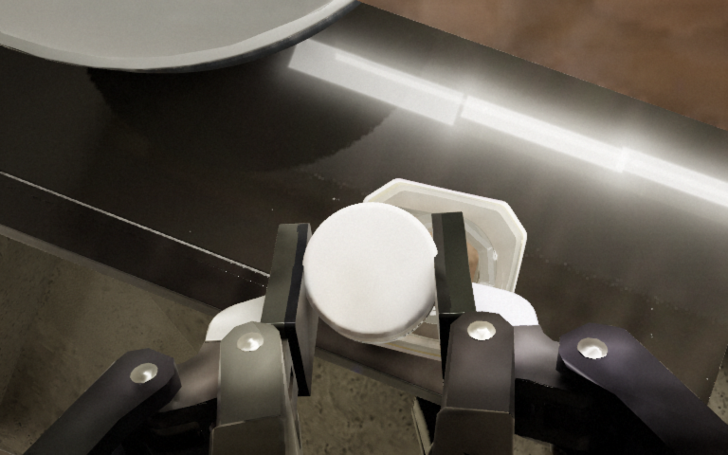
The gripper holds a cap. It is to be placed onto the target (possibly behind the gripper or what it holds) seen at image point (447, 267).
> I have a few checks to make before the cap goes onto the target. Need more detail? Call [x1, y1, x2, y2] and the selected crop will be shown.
[120, 10, 550, 440]
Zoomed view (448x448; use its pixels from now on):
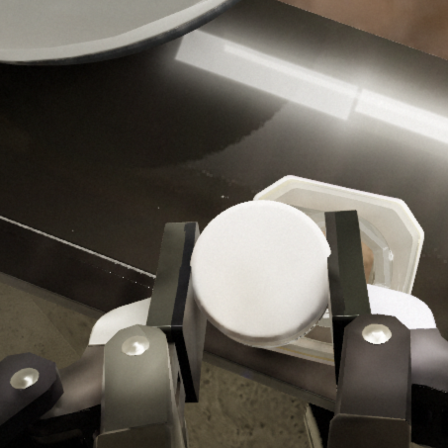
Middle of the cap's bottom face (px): (266, 280)
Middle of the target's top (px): (341, 268)
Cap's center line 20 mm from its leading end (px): (260, 272)
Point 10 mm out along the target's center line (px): (345, 268)
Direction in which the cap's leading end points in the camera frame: [0.08, 0.16, 0.98]
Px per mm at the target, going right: 3.9
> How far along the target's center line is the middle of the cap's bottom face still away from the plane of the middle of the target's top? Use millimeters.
Hard to tell when looking along the axis: probably 10 to 30 mm. A look from the side would help.
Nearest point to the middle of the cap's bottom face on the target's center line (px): (347, 267)
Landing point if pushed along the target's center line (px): (266, 280)
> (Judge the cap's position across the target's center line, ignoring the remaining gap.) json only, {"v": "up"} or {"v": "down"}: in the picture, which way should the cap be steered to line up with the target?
{"v": "up"}
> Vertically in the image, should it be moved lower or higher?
Higher
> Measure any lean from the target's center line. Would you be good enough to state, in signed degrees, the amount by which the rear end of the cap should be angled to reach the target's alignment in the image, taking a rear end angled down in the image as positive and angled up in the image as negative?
+5°
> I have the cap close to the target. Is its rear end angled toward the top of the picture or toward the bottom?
Top
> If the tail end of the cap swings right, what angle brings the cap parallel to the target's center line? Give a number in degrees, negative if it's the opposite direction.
3
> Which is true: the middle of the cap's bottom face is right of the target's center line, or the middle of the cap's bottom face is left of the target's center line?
Left
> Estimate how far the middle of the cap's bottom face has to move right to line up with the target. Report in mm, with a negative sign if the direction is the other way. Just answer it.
19
